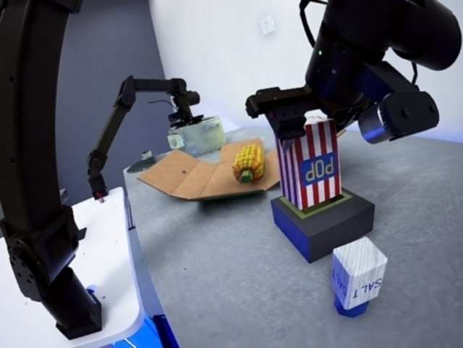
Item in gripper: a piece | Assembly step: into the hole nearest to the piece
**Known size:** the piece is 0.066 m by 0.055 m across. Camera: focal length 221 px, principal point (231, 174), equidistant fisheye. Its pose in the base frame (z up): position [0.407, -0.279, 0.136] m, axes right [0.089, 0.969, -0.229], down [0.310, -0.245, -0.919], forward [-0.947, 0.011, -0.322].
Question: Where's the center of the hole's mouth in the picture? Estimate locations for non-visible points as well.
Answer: (315, 197)

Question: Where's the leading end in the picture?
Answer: (310, 194)

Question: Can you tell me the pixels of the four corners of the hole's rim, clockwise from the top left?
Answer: (285, 198), (322, 184), (345, 197), (305, 214)

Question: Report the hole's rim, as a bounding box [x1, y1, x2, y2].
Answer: [285, 184, 345, 214]

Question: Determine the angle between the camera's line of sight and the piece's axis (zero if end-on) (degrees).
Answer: 63 degrees

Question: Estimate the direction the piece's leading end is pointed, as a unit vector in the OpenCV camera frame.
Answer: [0.21, 0.92, 0.32]

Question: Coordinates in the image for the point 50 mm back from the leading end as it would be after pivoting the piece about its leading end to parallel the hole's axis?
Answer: (307, 160)

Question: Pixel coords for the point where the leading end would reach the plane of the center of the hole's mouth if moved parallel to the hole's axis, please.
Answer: (311, 200)

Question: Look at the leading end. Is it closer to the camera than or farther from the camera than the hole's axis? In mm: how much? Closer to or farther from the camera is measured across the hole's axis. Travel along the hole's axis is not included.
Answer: Can't tell exactly from this view: somewhere between 14 mm closer and 1 mm closer. I'd look again from closer, or from another side.

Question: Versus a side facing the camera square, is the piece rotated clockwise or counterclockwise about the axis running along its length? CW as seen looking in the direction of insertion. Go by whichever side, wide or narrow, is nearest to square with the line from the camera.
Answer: counterclockwise

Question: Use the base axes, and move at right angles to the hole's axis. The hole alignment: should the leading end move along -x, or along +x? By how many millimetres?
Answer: Can't tell exactly from this view: probably between 11 mm -x and 0 mm. I'd look again from closer, or from another side.

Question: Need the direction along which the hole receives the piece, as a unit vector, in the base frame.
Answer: [0.00, 0.00, -1.00]

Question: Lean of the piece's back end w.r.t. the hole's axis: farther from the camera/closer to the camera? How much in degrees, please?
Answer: 0 degrees

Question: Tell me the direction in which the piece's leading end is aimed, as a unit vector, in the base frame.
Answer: [0.00, -0.02, -1.00]
